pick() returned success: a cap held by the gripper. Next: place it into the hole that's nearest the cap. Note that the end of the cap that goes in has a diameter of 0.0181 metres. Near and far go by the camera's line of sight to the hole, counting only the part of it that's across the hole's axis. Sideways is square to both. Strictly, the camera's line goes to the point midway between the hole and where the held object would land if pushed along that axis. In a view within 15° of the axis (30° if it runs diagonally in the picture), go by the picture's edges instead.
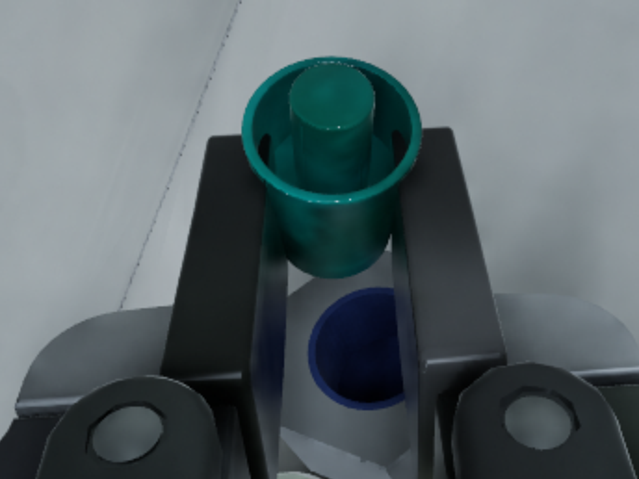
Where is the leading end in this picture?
(332, 227)

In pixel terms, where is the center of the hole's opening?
(372, 346)

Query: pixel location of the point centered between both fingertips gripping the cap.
(335, 203)

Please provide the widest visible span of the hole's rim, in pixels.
119 px

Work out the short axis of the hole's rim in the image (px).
106 px

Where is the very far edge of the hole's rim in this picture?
(352, 299)

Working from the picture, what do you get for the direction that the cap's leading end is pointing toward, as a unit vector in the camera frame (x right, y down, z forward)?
[-0.04, 0.47, 0.88]

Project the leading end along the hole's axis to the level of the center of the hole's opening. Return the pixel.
(374, 324)

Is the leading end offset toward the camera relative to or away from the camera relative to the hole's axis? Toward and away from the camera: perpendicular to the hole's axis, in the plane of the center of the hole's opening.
away

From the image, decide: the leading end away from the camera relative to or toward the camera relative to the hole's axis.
away

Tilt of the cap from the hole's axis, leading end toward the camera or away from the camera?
away

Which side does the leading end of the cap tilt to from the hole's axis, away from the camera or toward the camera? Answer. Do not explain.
away

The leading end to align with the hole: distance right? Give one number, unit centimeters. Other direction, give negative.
-0.2

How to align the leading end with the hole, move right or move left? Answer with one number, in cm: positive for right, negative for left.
-0.2

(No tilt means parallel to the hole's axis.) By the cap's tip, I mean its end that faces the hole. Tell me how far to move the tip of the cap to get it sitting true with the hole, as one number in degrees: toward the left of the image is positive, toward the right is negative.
-10°

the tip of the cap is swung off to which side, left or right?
left
